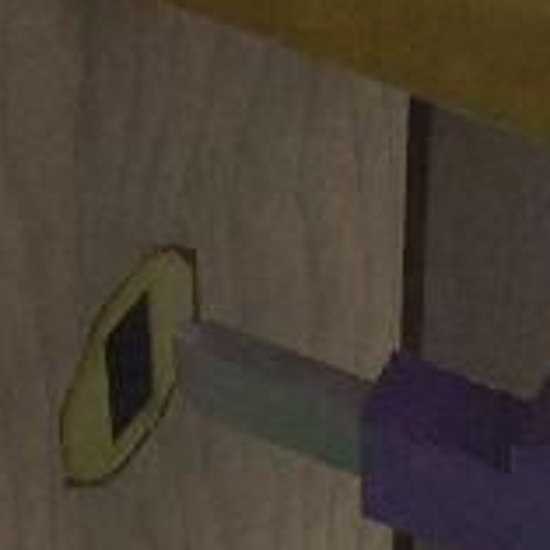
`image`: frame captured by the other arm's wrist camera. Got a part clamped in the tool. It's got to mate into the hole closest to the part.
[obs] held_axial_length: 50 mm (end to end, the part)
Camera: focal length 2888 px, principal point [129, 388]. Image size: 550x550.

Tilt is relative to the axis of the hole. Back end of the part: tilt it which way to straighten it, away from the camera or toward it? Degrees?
Toward the camera, 4.7°
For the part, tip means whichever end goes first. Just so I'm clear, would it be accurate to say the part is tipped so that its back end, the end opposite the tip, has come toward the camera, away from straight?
No
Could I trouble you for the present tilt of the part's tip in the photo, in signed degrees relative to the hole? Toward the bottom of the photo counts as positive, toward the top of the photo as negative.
+2.4°
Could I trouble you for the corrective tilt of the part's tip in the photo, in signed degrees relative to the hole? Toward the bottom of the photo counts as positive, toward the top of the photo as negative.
-2.4°
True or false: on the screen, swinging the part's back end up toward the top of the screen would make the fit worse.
True
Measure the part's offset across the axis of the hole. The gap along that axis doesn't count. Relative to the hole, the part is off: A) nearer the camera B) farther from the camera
A
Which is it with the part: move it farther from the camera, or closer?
Move it farther from the camera, 8.1 mm.
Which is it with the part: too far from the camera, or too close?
Too close to the camera, 8.1 mm.
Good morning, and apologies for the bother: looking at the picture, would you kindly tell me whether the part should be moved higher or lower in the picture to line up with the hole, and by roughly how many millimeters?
Lower, by 2.1 mm
